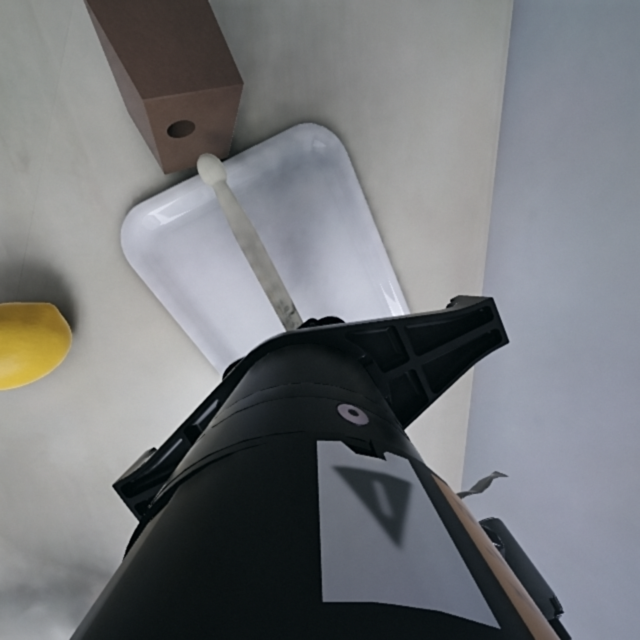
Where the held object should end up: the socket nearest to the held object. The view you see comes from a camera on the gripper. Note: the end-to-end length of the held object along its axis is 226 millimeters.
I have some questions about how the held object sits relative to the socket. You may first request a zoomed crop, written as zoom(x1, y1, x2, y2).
zoom(120, 70, 300, 250)
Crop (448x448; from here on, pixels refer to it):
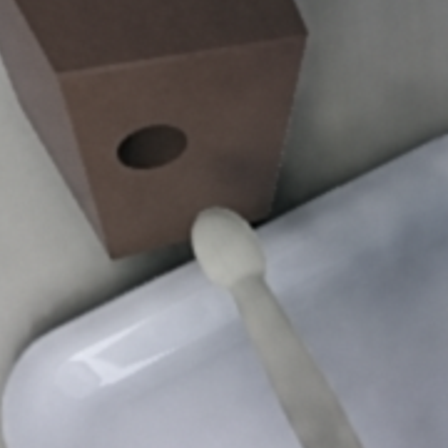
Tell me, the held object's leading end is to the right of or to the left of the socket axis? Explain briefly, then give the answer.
Leading end at (208,211), socket at (153,148)
Gap along the axis ≈ 14.9 mm
Pushed straight in, it lands at (171,140)
Its miss has a component of 19.5 px to the right
Scale that way ≈ 4.48 px/mm
Offset = 19.5 / 4.48 = 4.4 mm
=> right
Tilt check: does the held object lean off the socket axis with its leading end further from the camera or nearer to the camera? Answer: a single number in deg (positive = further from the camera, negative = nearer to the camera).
3
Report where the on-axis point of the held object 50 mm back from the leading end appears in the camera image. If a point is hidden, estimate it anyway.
(316,416)
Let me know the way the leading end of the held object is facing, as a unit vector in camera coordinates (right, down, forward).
[-0.42, -0.86, -0.27]
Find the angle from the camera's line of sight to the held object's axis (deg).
65°
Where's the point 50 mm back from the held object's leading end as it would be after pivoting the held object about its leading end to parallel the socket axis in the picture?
(316,417)
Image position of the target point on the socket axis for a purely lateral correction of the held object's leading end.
(191,219)
